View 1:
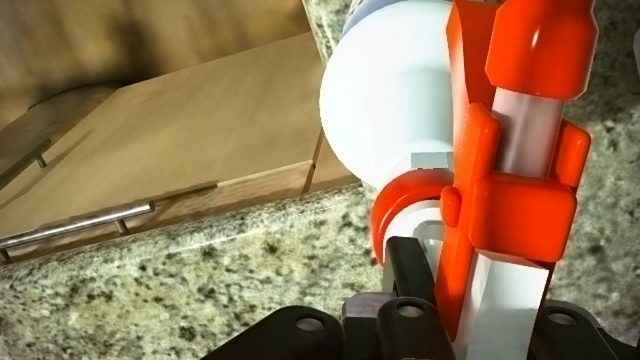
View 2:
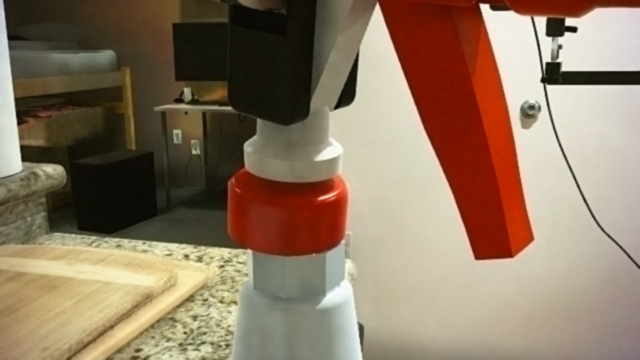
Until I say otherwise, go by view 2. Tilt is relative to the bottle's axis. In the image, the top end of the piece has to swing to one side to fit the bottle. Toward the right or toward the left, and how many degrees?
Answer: Toward the left, 3°
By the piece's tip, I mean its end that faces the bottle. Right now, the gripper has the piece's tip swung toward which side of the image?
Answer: Left
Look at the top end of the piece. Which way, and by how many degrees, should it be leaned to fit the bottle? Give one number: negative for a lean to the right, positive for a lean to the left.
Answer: +3°
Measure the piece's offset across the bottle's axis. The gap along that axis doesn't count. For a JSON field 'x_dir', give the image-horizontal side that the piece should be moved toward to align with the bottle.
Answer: right
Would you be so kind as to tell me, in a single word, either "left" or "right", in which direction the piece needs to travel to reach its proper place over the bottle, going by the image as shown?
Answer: right
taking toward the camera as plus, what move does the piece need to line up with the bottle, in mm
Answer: +2.6 mm
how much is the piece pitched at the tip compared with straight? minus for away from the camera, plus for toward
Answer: -8°
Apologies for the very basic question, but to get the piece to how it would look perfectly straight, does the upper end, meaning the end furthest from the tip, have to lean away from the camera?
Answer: Yes
